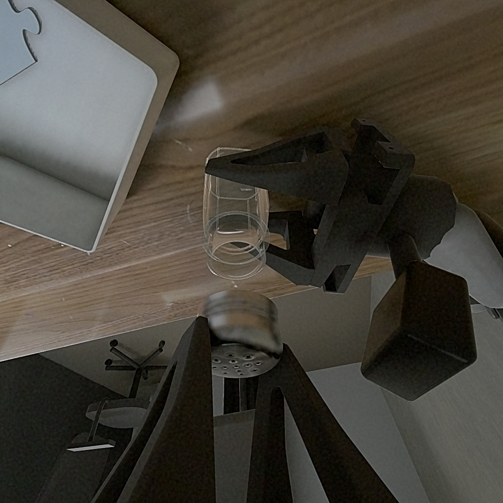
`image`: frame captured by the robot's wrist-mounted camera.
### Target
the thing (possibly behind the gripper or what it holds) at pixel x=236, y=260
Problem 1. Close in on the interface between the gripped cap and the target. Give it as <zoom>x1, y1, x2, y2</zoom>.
<zoom>150, 200, 330, 380</zoom>
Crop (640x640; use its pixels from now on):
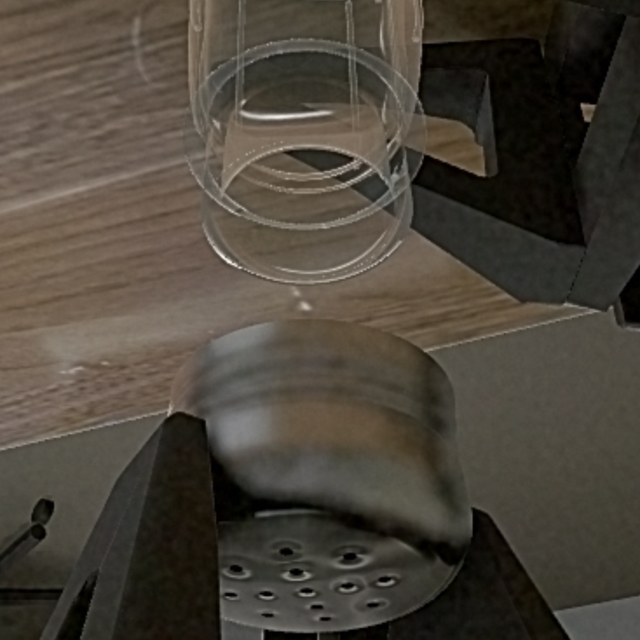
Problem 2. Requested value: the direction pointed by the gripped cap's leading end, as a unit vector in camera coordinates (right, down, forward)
[-0.01, -0.67, 0.74]
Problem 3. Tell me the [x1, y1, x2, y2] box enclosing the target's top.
[200, 134, 412, 285]
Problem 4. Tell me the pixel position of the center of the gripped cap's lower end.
(313, 407)
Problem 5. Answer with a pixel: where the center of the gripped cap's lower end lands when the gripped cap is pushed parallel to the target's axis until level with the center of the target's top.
(308, 225)
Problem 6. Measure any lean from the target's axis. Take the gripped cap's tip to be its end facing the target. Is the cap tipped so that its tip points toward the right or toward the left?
Its tip points toward the right.
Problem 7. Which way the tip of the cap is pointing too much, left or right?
It points too much to the right.
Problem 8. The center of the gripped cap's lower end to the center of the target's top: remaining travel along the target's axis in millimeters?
30.1 mm
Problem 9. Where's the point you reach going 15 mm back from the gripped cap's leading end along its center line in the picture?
(309, 529)
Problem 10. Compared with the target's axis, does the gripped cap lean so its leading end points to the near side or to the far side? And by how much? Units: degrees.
0.3 degrees to the far side
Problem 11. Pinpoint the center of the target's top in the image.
(307, 216)
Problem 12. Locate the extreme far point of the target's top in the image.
(309, 286)
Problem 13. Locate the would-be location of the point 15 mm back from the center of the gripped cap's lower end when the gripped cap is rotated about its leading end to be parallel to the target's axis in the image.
(316, 529)
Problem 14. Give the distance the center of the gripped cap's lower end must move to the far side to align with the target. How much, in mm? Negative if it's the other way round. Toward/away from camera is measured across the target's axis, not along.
-1.8
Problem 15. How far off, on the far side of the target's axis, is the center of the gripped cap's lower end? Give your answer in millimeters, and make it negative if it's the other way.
1.8
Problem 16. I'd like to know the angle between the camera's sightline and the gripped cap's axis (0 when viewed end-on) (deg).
56.6
